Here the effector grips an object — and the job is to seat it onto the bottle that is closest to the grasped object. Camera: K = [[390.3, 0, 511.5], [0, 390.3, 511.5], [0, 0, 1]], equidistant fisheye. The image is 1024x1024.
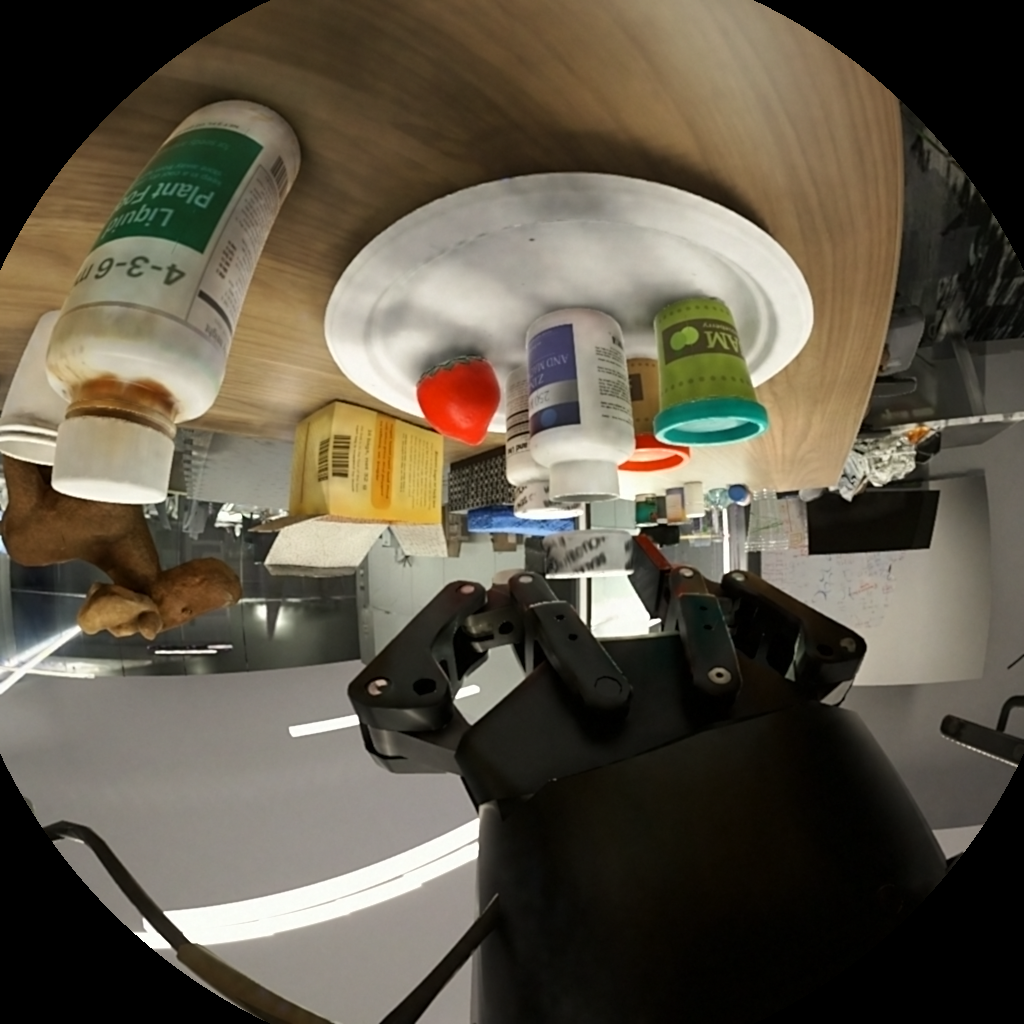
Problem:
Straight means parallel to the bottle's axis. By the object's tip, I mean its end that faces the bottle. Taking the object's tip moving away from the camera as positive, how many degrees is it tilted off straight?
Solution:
5°
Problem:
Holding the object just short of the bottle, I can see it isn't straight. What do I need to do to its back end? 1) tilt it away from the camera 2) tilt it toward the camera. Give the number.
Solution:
1
